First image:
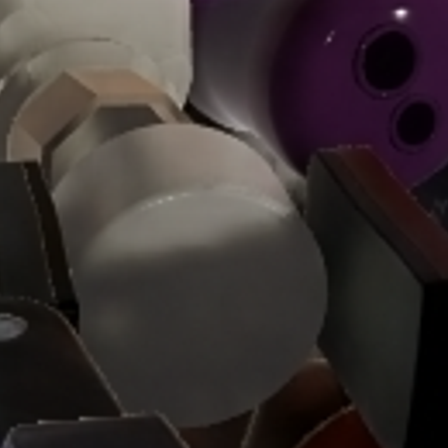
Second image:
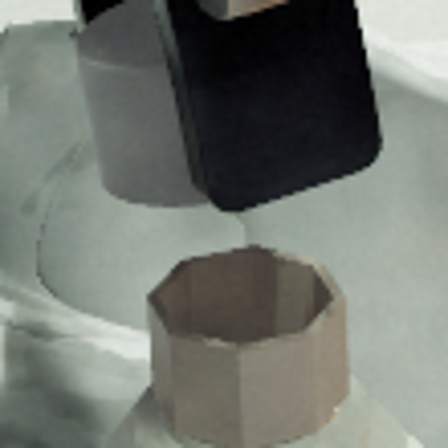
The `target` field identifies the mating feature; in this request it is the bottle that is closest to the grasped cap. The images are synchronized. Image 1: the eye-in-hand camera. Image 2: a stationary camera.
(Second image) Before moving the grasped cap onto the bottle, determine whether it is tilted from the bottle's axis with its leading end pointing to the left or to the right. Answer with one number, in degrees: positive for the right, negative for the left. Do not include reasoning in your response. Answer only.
7.5

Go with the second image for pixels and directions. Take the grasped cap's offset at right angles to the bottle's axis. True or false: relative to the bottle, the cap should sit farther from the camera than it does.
False

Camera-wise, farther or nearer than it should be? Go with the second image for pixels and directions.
Farther

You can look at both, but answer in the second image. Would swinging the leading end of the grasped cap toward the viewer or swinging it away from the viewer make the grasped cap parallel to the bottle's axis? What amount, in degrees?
away, 7.7°

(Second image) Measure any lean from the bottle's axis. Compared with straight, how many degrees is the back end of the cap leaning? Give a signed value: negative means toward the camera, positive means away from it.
+7.7°

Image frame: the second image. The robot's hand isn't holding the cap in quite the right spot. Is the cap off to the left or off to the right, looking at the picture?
It's off to the left.

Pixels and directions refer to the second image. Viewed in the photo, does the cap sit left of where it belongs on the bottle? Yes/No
Yes
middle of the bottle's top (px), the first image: (126, 182)
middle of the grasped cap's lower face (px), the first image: (164, 244)
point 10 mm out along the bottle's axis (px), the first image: (152, 206)
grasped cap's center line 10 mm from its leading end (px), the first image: (181, 281)
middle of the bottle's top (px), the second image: (245, 296)
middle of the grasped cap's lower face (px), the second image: (221, 154)
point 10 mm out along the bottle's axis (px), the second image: (241, 227)
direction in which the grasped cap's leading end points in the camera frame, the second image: [0.20, 0.92, 0.35]
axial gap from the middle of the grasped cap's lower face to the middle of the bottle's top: 19.7 mm
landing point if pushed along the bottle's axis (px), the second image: (229, 291)
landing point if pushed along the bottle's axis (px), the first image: (111, 193)

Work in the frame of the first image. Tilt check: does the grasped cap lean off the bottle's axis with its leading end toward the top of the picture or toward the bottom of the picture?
up

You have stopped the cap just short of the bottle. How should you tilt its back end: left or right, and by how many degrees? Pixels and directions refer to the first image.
Right, 9.7°

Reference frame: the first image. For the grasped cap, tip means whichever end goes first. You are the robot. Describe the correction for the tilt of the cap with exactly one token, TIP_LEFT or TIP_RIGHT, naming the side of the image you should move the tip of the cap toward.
TIP_LEFT

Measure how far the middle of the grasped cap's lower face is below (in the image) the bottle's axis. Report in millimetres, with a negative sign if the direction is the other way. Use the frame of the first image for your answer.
1.4

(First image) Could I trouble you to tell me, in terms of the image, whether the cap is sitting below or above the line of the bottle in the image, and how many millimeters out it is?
Below, 1.4 mm
